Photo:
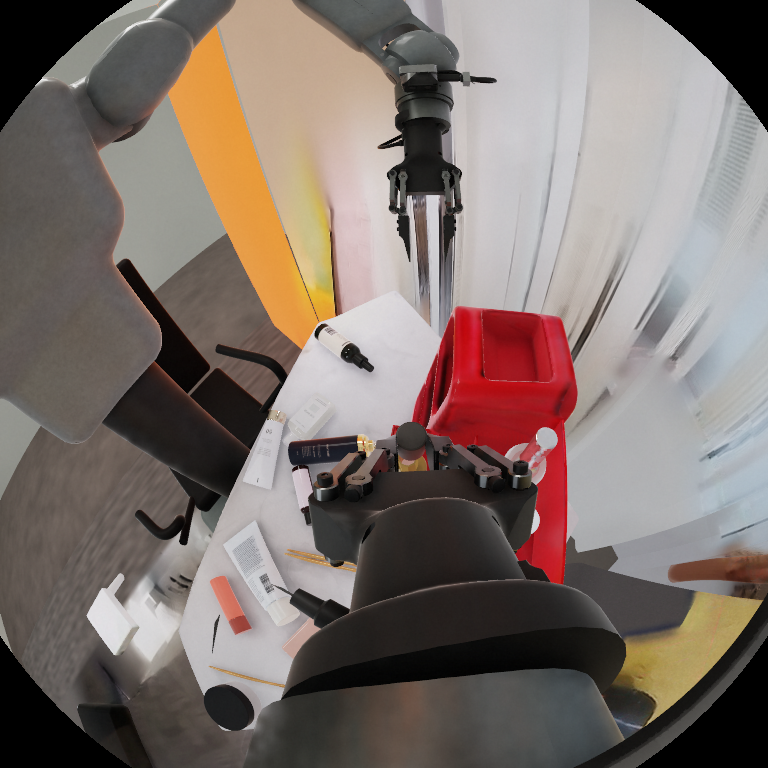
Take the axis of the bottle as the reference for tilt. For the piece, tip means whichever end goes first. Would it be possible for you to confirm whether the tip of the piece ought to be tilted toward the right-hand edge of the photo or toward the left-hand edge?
It ought to be tilted toward the right-hand edge.

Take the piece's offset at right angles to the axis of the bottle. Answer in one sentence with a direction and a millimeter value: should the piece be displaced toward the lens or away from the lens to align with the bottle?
It should be displaced 5 mm away from the lens.

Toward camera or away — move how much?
5 mm away from the camera.

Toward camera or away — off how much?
5 mm toward the camera.

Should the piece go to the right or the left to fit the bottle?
It should go to the left.

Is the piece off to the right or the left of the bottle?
It's off to the right.
